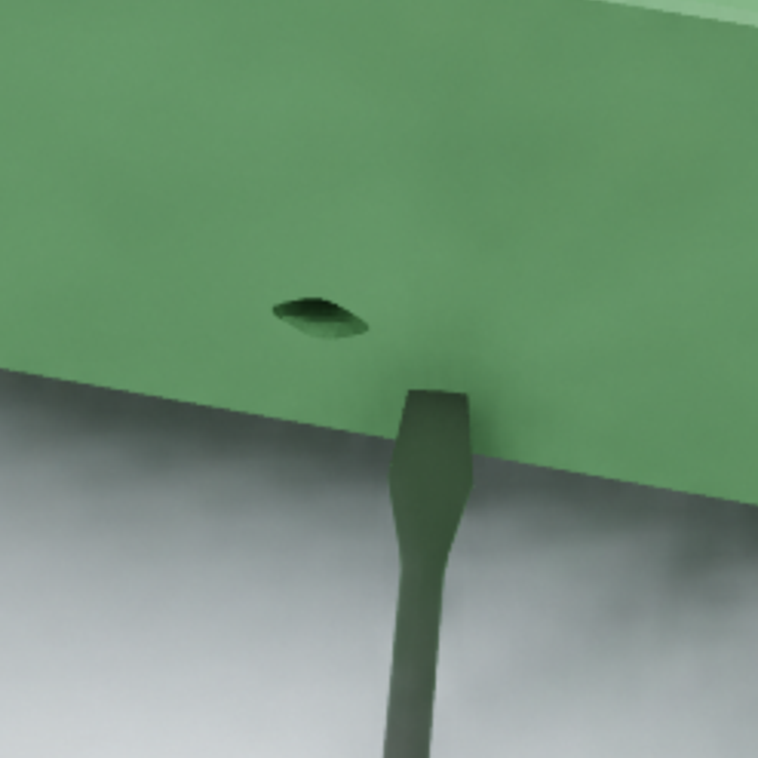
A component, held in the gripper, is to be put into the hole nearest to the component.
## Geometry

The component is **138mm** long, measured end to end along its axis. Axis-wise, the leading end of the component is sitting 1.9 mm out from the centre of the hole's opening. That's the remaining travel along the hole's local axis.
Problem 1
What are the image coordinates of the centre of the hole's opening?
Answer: (320, 318)

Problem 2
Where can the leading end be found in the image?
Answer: (437, 392)

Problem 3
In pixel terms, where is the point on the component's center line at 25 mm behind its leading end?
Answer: (412, 687)

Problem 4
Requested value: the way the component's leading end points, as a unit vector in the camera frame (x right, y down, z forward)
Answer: [0.02, -0.71, 0.71]

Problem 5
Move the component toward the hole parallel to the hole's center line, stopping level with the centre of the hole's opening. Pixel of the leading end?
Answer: (443, 373)

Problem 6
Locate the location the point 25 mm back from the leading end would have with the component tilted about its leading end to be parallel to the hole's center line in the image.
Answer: (348, 675)

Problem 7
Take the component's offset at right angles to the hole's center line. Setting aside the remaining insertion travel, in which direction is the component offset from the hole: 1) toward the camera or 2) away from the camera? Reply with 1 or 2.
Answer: 2

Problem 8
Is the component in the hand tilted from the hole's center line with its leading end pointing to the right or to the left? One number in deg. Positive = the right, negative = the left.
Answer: -9

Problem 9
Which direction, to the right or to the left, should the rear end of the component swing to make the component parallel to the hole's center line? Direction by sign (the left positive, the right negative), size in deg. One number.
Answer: 9
